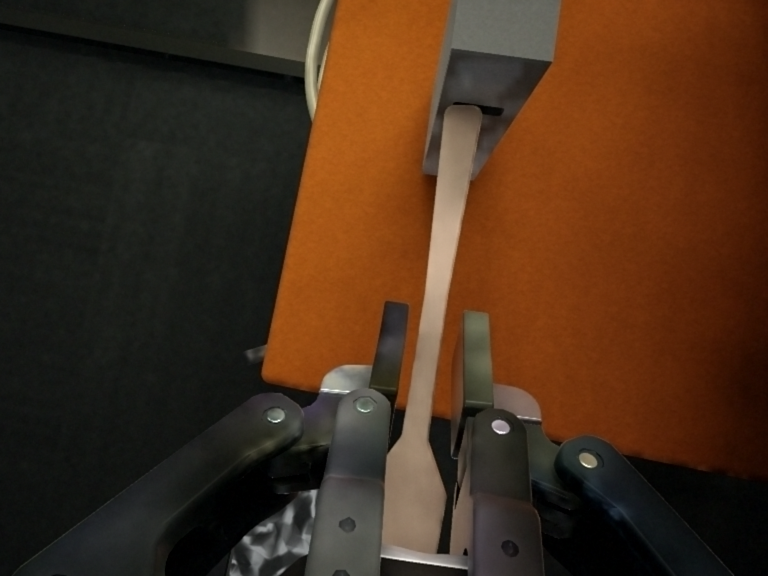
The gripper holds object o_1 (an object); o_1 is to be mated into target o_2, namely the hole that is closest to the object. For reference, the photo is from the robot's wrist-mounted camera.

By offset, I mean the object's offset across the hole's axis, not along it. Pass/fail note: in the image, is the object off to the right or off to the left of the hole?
Off to the left
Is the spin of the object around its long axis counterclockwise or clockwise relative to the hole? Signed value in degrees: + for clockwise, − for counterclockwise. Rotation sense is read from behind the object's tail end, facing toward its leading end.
-17
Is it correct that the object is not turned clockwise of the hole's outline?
Yes
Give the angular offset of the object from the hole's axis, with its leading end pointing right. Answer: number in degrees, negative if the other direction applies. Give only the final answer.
+1
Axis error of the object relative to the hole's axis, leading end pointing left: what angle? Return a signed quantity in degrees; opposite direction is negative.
-1
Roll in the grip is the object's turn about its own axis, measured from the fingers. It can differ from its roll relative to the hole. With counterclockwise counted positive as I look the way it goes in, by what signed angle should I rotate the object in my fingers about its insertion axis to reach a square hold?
-16°
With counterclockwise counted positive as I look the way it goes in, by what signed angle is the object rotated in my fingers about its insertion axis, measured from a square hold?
16°
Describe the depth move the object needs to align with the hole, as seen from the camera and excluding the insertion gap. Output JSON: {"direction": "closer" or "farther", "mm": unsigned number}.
{"direction": "farther", "mm": 2.1}
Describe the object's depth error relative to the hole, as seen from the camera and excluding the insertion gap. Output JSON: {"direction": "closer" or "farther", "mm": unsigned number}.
{"direction": "closer", "mm": 2.1}
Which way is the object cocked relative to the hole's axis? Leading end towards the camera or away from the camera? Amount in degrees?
1° away
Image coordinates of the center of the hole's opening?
(477, 109)
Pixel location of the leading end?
(464, 106)
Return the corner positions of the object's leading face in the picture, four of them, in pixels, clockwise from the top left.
(446, 103), (481, 104), (482, 108), (448, 107)
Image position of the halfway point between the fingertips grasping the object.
(430, 334)
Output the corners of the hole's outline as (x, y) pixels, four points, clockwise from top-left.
(453, 101), (505, 108), (500, 116), (450, 109)
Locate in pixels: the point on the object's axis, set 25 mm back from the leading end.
(452, 184)
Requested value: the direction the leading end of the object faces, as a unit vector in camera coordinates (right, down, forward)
[0.15, -0.99, 0.05]
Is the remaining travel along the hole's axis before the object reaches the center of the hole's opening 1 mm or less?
yes
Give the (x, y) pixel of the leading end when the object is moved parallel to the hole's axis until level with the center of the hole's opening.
(464, 105)
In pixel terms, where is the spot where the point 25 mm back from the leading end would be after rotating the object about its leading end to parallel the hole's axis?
(453, 184)
